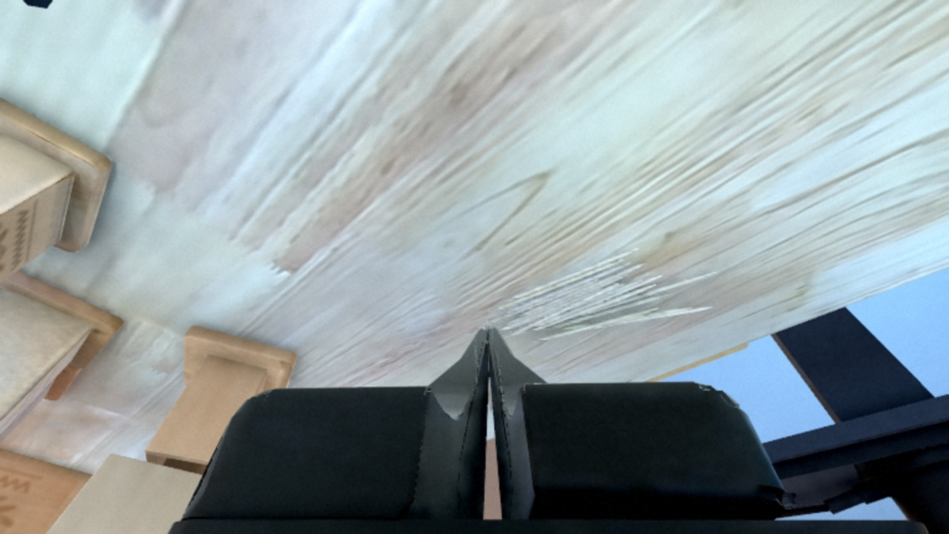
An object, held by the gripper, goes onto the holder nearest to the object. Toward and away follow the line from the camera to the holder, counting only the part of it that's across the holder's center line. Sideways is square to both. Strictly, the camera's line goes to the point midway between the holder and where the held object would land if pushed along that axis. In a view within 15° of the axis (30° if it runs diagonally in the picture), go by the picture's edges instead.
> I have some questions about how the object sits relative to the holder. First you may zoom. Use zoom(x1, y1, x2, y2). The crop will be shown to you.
zoom(80, 324, 290, 534)
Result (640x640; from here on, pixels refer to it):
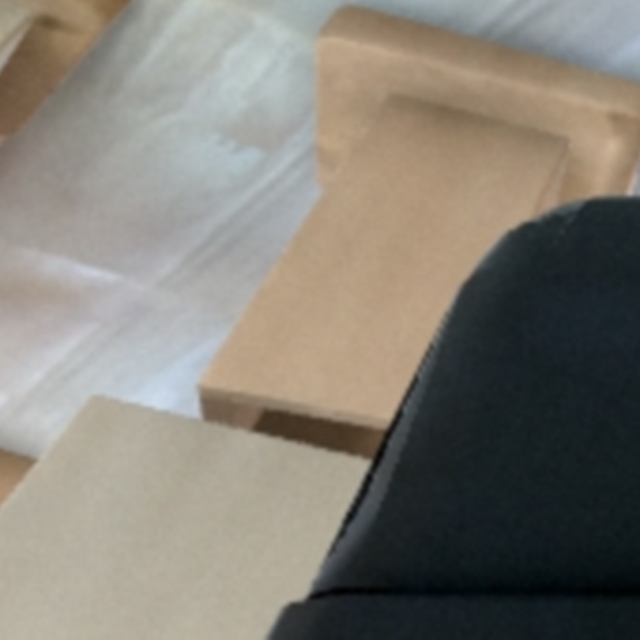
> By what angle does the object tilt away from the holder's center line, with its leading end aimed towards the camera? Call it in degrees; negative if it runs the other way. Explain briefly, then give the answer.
If it were straight, the object would be seen about 74° from end-on
It's seen about 74° from end-on
Its tail end leans 74 - 74 = 0°
Answer: 0
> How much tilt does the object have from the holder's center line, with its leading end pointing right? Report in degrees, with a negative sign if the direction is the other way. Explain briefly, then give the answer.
Leading end at x=257, y=483
10 mm back along its center line: x=211, y=555
If it were straight, that would be at x=215, y=556
The difference has a component of 4.6 px left
At about 7.78 px/mm, that's 4.6 / 7.78 = 0.6 mm
Its tail end leans asin(0.6 / 10) = 3° that way, so its leading end points right
Answer: +3
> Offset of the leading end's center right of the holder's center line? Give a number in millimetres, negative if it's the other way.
-4.4
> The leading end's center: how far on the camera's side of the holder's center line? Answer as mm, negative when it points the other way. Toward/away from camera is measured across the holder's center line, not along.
-7.6
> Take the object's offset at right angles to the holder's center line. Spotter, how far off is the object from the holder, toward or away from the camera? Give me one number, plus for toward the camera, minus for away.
-7.6 mm
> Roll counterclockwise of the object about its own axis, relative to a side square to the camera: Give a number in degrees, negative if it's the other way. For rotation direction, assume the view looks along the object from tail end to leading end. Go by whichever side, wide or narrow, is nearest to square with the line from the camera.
+11
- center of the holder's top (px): x=314, y=444
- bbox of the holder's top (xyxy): [192, 383, 431, 496]
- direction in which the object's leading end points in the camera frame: [0.06, -0.62, 0.78]
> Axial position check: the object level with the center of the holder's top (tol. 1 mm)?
no
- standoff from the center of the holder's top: 4.5 mm
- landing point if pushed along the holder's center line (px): x=275, y=452
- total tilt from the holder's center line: 3 deg
